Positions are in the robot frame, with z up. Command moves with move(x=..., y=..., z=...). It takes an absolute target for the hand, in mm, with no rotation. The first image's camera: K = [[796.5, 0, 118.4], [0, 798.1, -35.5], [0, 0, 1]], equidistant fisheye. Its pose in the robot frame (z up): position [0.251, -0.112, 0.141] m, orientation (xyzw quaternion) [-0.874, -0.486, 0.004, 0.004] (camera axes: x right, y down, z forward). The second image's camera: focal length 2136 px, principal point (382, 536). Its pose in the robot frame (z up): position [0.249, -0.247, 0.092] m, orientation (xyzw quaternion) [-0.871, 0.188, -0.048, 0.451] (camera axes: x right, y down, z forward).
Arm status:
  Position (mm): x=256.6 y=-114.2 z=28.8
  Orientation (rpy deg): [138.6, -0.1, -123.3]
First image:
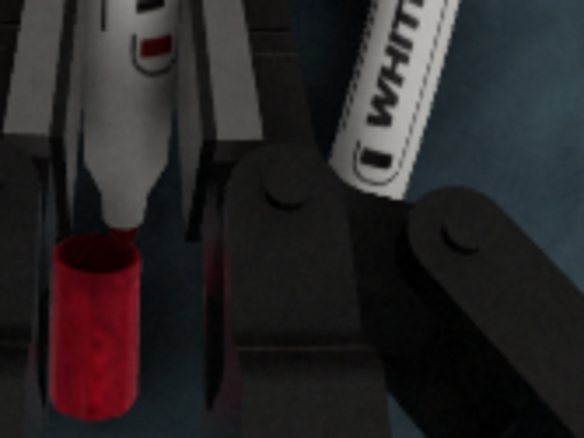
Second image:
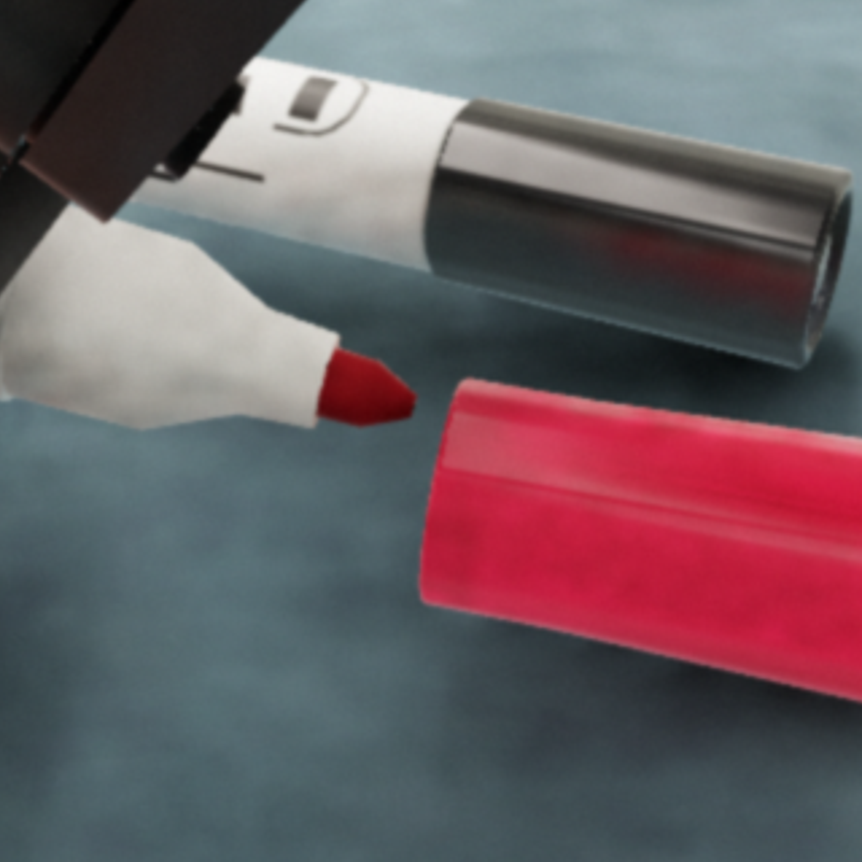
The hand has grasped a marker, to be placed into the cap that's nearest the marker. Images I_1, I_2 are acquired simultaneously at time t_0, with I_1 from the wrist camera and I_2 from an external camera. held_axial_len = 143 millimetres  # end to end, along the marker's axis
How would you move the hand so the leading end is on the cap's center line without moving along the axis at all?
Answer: move(x=253.9, y=-117.3, z=25.7)
